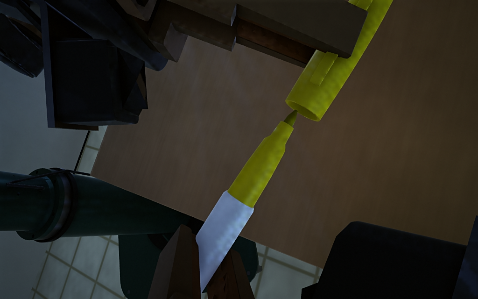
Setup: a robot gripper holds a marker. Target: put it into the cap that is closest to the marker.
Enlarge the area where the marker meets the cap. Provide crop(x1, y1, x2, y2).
crop(250, 80, 350, 180)
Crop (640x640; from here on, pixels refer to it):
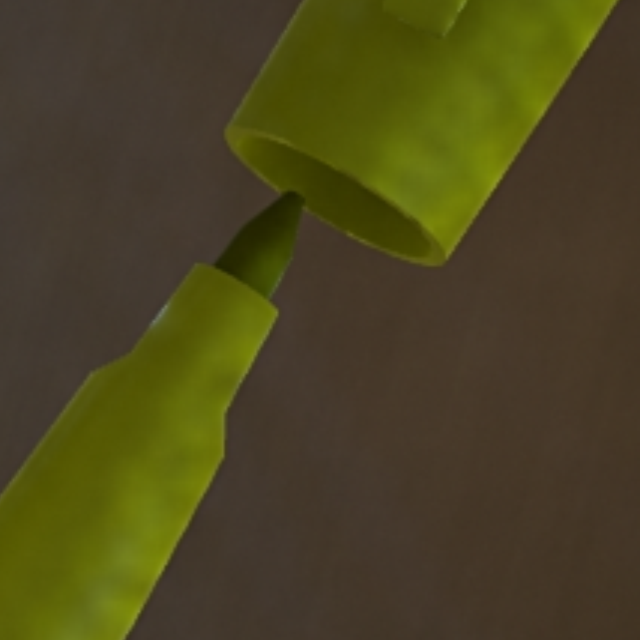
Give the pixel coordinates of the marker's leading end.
(296, 195)
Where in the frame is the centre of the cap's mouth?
(333, 197)
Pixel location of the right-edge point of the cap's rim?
(431, 255)
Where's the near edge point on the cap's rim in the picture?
(348, 176)
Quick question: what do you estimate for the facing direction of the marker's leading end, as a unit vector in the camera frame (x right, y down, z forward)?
[0.54, -0.84, 0.02]
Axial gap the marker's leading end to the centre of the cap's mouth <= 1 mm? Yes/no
yes
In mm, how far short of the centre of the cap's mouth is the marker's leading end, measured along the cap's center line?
0 mm
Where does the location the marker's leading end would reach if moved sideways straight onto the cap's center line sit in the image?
(331, 200)
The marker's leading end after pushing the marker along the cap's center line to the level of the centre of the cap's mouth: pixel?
(298, 192)
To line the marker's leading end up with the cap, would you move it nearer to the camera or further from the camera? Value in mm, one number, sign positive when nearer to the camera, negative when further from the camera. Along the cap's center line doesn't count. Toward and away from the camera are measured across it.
3
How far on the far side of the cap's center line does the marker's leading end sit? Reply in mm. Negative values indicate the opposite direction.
3
